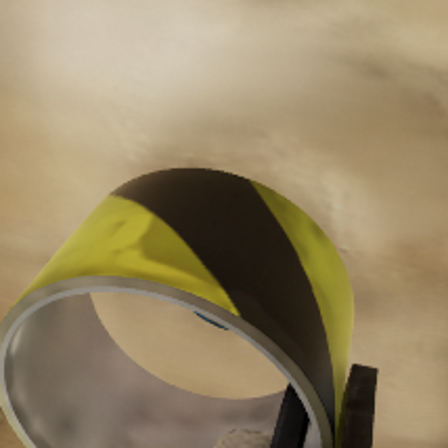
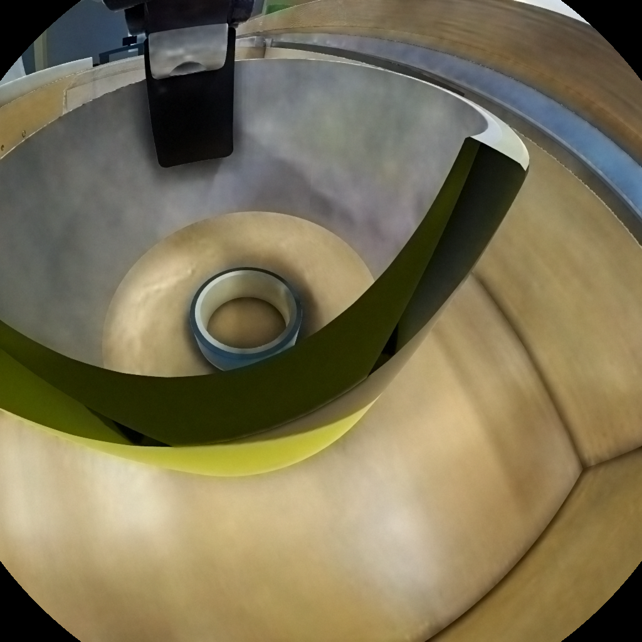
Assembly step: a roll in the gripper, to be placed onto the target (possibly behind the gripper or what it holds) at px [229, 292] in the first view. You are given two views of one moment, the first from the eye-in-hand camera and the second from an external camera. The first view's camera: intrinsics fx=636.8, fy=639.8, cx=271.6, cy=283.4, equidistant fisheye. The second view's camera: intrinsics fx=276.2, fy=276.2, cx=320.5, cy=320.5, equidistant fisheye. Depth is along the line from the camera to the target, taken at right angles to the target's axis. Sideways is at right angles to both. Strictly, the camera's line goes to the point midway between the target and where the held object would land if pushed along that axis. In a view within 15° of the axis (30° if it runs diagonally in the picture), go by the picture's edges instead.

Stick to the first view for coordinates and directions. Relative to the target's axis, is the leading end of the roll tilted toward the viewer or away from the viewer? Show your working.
If it were straight, the roll would be seen about 46° from end-on
It's seen about 39° from end-on
Its back end leans 46 - 39 = 7° toward the viewer, so its leading end points away from the viewer
So: Away

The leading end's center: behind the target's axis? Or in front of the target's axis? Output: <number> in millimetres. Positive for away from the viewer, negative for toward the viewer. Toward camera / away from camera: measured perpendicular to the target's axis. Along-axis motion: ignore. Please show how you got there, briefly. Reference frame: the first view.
The first view: leading end at [208, 301], target at [229, 292]
The second view: leading end at [231, 298], target at [245, 307]
Let g be the gap along the axis, d the offset away from the first view's camera, and s the offset to the right in the first view
s ≈ -4.8 mm
In the first view it looks 5.1 mm out along the axis: 0.7 g + 0.71 d + 0.01 s = 5.1
In the second view it looks -3.6 mm across the axis (right is positive): 1.0 d + 0.08 s = -3.6
Solving: g = 10.6 mm, d = -3.2 mm
So: -3.2

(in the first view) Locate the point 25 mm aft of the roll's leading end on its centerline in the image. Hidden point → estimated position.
[183, 355]

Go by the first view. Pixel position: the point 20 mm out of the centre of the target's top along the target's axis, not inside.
[210, 337]

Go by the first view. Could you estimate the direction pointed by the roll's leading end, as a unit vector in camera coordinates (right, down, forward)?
[0.18, -0.55, 0.81]

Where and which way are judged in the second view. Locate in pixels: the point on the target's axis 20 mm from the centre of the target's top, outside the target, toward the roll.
[244, 259]

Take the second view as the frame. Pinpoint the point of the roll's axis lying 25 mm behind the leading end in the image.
[210, 219]

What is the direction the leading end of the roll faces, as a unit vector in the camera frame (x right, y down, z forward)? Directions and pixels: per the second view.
[-0.08, 0.55, 0.83]

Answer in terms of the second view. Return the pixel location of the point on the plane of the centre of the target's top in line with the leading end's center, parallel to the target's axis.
[233, 320]

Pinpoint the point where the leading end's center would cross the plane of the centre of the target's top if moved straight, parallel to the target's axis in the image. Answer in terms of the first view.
[218, 279]
